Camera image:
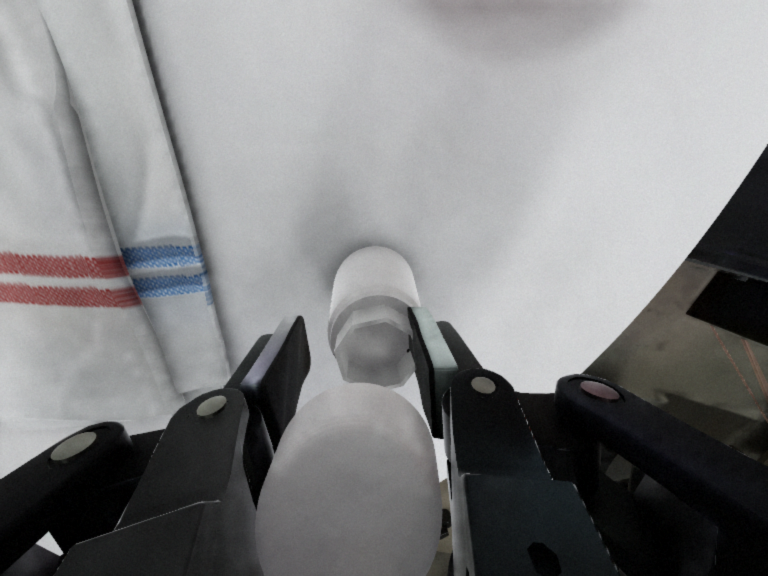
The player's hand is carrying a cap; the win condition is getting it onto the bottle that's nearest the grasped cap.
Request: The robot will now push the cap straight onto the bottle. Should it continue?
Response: No. Swing the cap's tail end 24° away from the camera, pivoting on its leading end. Shift the cap 6.2 mm right and 2.9 mm toward the camera. Then guide it straight on.
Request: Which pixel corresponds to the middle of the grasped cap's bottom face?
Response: [355, 469]
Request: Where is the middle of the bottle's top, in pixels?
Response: [378, 357]
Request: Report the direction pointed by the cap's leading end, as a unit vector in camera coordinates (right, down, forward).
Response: [-0.05, 0.08, 1.00]
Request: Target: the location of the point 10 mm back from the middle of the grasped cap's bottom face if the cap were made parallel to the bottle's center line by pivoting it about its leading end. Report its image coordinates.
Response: [353, 527]
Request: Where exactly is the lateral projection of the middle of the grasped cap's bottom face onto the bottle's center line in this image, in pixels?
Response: [386, 456]
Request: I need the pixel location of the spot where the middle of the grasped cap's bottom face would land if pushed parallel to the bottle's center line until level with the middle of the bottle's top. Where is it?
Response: [359, 365]
